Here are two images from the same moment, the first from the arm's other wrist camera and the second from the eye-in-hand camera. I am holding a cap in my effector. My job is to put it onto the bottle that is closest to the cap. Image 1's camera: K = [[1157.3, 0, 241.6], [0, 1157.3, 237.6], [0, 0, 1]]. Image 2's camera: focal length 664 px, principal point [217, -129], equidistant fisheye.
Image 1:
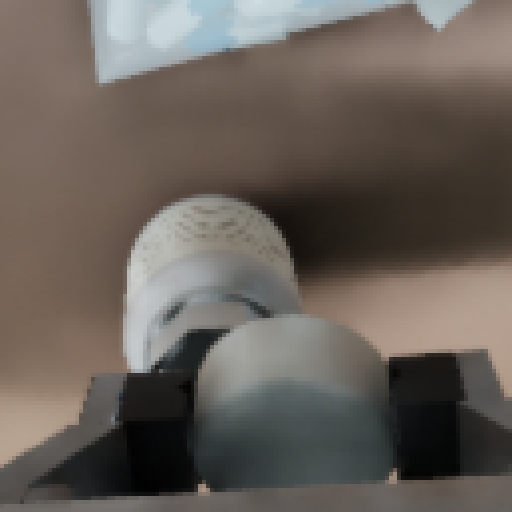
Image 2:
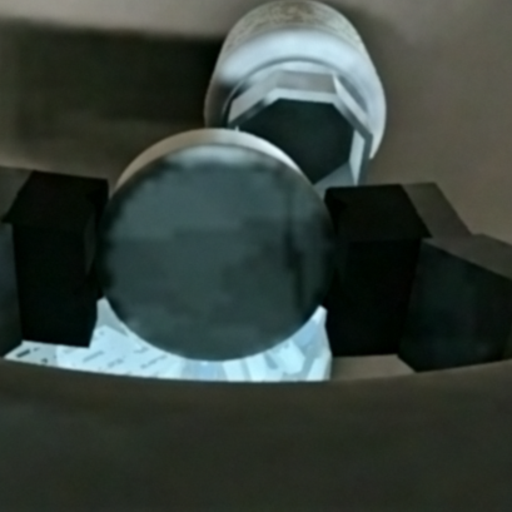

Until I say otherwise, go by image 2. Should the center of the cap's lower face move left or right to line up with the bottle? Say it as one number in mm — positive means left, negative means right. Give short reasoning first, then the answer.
Leading end at [212, 228], bottle at [297, 158]
Gap along the axis ≈ 13.1 mm
Pushed straight on, it lands at [221, 188]
Its miss has a component of 73.1 px left
Scale that way ≈ 6.43 px/mm
Offset = 73.1 / 6.43 = 11.4 mm
Final answer: -11.4

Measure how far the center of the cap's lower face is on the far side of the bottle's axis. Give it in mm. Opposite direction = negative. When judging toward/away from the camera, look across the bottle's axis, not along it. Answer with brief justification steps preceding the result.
Image 2: leading end at [212, 228], bottle at [297, 158]
Image 1: leading end at [294, 388], bottle at [220, 390]
Let g be the gap along the axis, d the offset away from image 2's camera, and s the offset to the right in image 2
s ≈ -11.4 mm
In image 2 it looks 9.8 mm out along the axis: 0.41 g + 0.9 d + 0.12 s = 9.8
In image 1 it looks 0.6 mm out along the axis: 0.48 g - 0.88 d + 0.01 s = 0.6
Solving: g = 13.2 mm, d = 6.4 mm
Final answer: 6.4

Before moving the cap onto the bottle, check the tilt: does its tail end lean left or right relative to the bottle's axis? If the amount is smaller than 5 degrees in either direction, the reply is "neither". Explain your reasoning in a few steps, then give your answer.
Leading end at [212, 228]
10 mm back along its center line: [215, 250]
If it were straight, that would be at [204, 266]
The difference has a component of 9.6 px right
At about 7.98 px/mm, that's 9.6 / 7.98 = 1.2 mm
Its tail end leans asin(1.2 / 10) = 7° that way, so its leading end points left
Final answer: Right

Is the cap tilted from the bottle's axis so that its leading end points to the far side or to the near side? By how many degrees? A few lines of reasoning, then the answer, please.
If it were straight, the cap would be seen about 31° from end-on
It's seen about 17° from end-on
Its tail end leans 31 - 17 = 14° to the near side, so its leading end points to the far side
Final answer: 14 degrees to the far side

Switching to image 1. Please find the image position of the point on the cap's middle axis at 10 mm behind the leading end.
[293, 436]

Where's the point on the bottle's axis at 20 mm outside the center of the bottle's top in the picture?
[225, 455]

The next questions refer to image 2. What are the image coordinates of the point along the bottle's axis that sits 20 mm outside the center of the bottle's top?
[299, 220]

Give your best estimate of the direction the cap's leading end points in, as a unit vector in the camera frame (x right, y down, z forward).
[-0.04, 0.24, 0.97]

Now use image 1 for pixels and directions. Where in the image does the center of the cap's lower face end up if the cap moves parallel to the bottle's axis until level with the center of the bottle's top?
[286, 350]

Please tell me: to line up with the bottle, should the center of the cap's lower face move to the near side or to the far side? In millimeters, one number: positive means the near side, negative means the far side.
-5.7

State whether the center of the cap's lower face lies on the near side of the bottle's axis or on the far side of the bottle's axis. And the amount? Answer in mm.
5.7 mm to the near side
